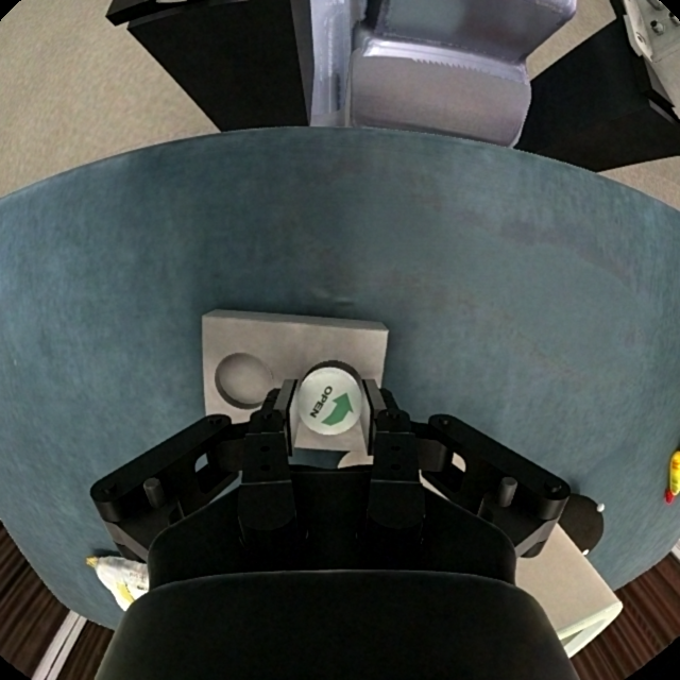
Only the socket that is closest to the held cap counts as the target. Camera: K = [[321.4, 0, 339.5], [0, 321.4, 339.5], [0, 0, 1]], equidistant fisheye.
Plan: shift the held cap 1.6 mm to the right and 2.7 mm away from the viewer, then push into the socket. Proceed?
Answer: No. Swing the held cap's tail end 13° away from the viewer, pivoting on its leading end. Then make that move, and guide it straight in.

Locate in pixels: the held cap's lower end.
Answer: (329, 398)

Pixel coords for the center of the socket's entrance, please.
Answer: (332, 389)

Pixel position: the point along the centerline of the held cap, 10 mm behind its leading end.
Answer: (329, 402)

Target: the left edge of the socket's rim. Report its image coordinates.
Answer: (301, 390)

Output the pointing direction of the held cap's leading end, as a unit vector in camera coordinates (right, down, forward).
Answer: [-0.04, -0.03, 1.00]

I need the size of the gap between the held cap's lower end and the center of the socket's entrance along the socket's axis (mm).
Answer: 17.1

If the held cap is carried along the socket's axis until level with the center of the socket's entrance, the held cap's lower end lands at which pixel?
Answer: (329, 385)

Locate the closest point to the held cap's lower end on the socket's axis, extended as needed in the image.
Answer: (332, 402)

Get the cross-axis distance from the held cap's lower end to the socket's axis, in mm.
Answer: 3.1
